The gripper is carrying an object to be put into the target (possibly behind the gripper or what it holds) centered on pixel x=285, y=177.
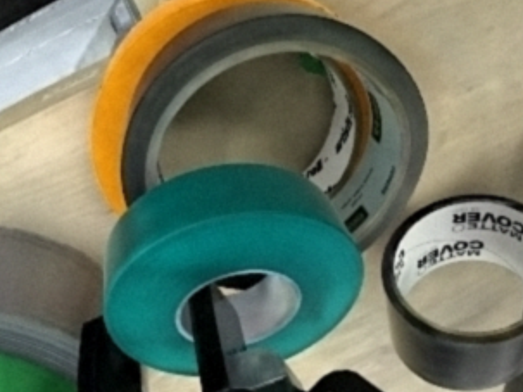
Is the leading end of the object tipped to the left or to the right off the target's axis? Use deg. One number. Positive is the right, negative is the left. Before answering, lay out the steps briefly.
Leading end at (225, 261)
10 mm back along its center line: (232, 286)
If it were straight, that would be at (231, 285)
The difference has a component of 0.6 px to the right
At about 3.48 px/mm, that's 0.6 / 3.48 = 0.2 mm
Its back end leans asin(0.2 / 10) = 1° that way, so its leading end points to the left
Answer: -1
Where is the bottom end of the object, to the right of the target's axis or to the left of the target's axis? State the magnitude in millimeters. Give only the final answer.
Left, 24.7 mm
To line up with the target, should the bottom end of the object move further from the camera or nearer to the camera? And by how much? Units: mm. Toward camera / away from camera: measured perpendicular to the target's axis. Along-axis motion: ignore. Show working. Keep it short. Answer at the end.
Leading end at (225, 261), target at (285, 177)
Gap along the axis ≈ 7.0 mm
Pushed straight in, it lands at (222, 246)
Its miss has a component of 46.5 px further from the camera
Scale that way ≈ 2.58 px/mm
Offset = 46.5 / 2.58 = 18.0 mm
Answer: Nearer, 18.0 mm
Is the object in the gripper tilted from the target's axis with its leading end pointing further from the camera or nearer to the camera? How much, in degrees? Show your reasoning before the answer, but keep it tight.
If it were straight, the object would be seen about 44° from end-on
It's seen about 48° from end-on
Its back end leans 48 - 44 = 4° further from the camera, so its leading end points nearer to the camera
Answer: Nearer, 4 degrees
